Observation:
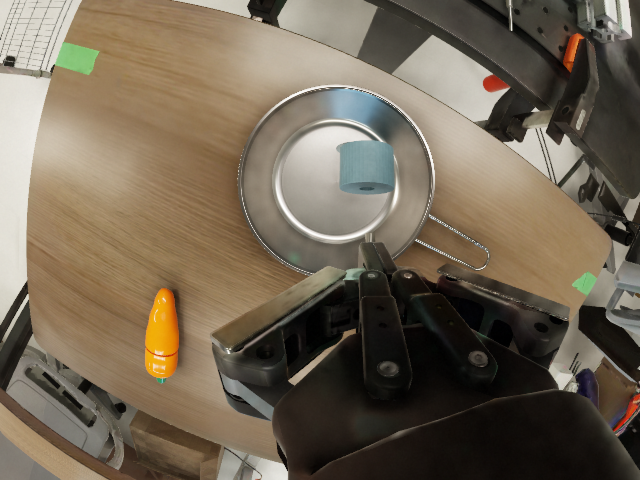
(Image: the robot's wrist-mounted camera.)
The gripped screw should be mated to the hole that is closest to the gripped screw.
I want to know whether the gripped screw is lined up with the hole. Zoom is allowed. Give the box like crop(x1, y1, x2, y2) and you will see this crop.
crop(330, 160, 430, 260)
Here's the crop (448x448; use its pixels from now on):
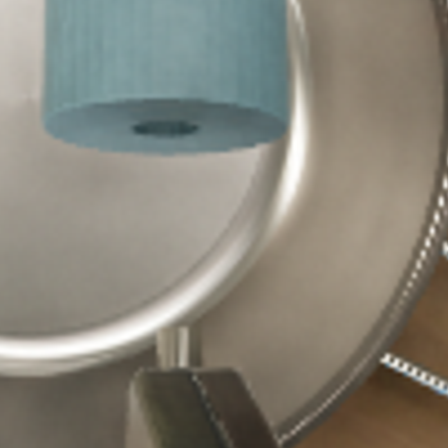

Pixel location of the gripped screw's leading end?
[179, 327]

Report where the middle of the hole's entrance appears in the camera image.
[165, 129]

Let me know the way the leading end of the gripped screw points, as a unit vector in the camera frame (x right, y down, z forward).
[-0.03, -0.99, 0.10]

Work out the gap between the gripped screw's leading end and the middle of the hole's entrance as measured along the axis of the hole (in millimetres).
25.5 mm

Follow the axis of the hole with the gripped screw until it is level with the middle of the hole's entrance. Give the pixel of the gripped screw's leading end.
[180, 130]

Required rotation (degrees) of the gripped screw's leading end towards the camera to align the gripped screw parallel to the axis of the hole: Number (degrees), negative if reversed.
2

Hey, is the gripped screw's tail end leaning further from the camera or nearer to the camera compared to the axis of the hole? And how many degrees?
Nearer, 2°

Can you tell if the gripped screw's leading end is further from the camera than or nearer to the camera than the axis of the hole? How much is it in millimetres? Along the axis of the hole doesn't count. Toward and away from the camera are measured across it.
Unclear from this view: somewhere between 3.0 mm nearer and 8.0 mm further. A closer look or another angle would help.
